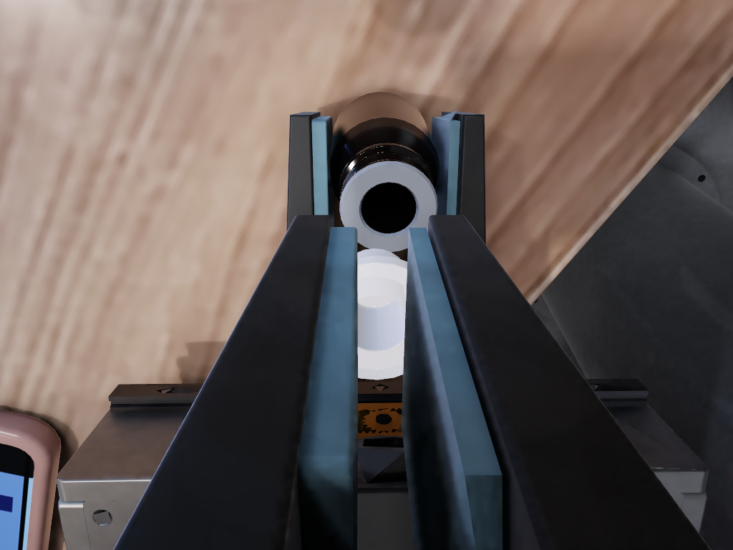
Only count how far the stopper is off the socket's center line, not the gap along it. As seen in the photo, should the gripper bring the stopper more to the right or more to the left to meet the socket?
It should bring it more to the right.
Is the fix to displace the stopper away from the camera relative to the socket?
Yes
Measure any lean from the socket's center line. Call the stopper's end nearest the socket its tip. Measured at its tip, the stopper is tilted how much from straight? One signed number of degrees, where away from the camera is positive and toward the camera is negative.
+4°
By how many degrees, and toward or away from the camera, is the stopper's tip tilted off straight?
4 degrees, away from the camera.
